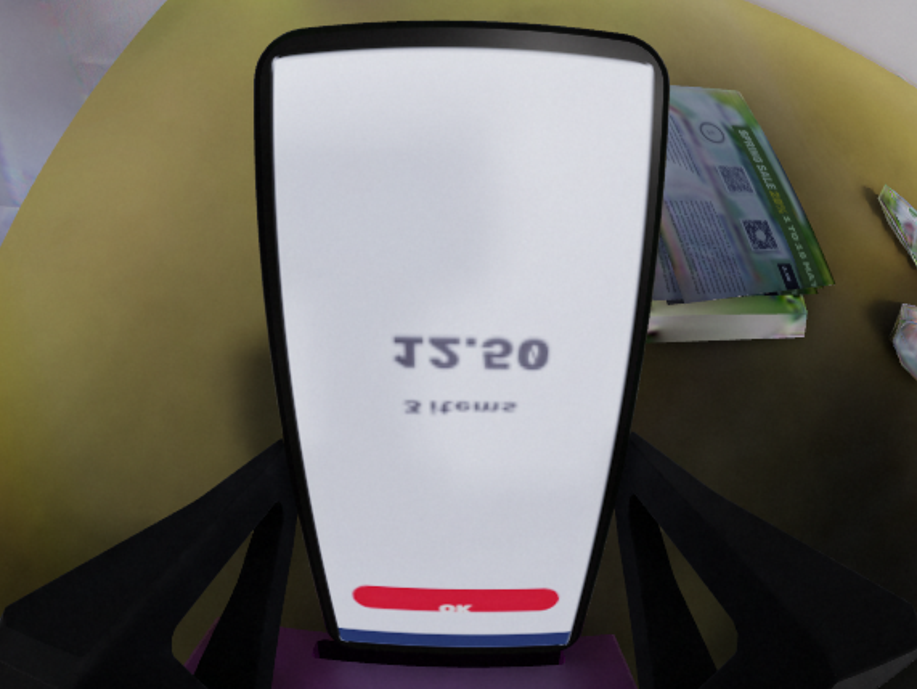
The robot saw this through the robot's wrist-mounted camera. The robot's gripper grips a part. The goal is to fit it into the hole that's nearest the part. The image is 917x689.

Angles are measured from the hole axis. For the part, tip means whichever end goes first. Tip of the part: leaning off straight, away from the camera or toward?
Away
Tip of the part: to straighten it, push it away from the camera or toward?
Toward
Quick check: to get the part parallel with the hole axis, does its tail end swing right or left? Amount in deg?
Right, 1°
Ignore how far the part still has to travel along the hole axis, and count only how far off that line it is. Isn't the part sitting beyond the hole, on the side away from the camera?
Yes
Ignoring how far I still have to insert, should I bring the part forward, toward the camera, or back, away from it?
I should bring it forward.
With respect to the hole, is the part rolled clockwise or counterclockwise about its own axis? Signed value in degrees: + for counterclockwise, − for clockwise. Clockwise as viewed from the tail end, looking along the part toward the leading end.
0
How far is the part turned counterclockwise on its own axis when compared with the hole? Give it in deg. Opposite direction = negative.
0
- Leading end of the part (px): [453, 646]
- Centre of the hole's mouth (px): [438, 656]
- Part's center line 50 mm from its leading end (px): [454, 531]
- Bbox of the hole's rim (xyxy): [309, 638, 567, 664]
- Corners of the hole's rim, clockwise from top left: [316, 638], [561, 645], [567, 664], [309, 657]
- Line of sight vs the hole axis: 48°
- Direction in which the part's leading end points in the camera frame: [-0.02, 0.92, 0.38]
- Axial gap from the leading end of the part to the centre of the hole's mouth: 1.2 mm
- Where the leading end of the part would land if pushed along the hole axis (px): [453, 649]
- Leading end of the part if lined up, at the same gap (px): [438, 654]
